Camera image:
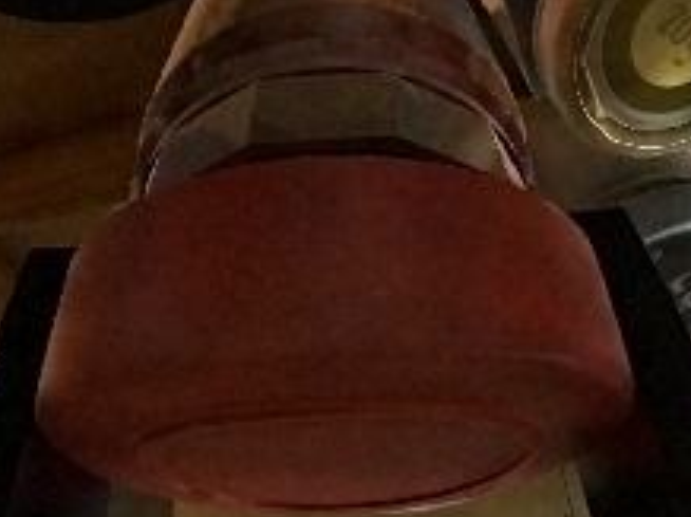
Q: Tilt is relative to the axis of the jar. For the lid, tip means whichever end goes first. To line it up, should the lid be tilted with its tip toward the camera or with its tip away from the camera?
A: Tilt it 8° with its tip away from the camera.
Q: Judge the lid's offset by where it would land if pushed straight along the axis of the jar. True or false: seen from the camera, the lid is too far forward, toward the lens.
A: True
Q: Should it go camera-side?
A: No.
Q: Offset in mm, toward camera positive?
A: 2.2 mm
